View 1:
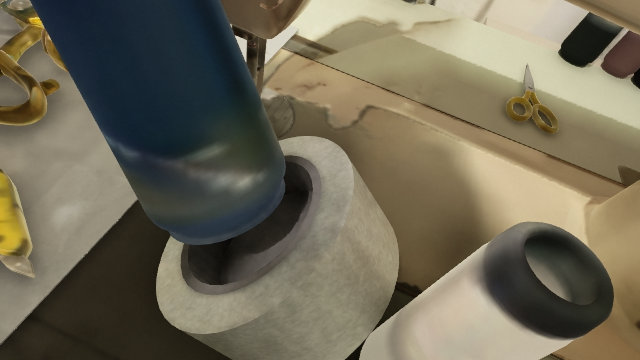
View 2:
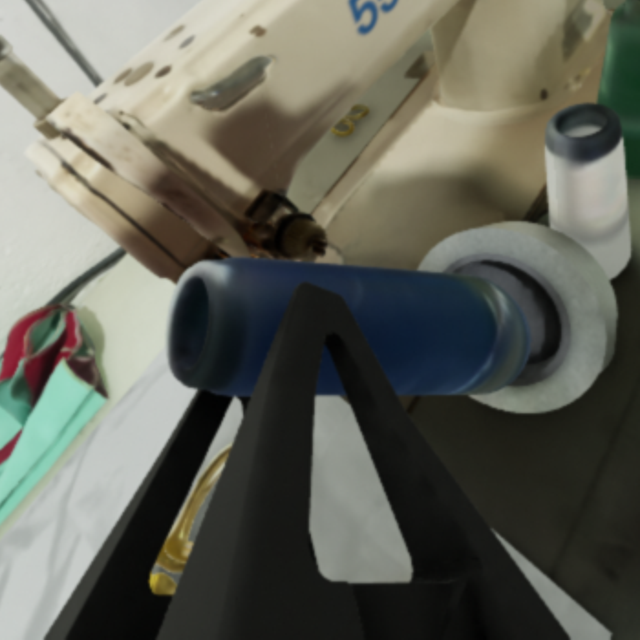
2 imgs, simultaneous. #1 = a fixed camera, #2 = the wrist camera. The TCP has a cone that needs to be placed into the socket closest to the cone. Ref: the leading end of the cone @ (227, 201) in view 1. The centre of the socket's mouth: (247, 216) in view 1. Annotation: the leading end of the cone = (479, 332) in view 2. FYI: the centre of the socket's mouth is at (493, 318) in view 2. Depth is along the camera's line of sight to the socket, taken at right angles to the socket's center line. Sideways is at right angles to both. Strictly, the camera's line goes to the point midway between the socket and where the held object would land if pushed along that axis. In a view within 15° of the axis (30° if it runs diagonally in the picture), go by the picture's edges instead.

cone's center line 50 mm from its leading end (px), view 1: (167, 74)
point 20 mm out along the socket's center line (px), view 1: (213, 182)
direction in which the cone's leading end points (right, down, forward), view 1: [0.23, 0.81, 0.54]
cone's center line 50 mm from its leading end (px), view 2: (416, 330)
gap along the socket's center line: 7.3 mm
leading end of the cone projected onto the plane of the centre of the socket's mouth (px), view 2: (485, 328)
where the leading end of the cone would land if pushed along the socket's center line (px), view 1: (238, 212)
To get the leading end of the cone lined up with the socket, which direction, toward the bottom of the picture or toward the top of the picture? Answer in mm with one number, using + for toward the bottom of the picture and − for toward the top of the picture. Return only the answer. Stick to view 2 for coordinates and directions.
-5.7
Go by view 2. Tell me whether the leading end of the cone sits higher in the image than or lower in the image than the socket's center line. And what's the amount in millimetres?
lower, 5.7 mm
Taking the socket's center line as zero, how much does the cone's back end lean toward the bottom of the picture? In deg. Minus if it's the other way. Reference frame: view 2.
-14
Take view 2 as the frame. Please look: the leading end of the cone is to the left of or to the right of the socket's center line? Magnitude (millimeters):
left, 3.6 mm
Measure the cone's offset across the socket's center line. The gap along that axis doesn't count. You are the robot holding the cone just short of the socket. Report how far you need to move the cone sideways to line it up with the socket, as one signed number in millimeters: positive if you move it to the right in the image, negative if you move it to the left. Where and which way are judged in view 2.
+3.6 mm
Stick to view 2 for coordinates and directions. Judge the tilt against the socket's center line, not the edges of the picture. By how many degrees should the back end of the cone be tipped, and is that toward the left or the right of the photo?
10°, toward the right.
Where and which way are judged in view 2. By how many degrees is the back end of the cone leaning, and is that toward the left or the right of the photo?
10°, toward the left.
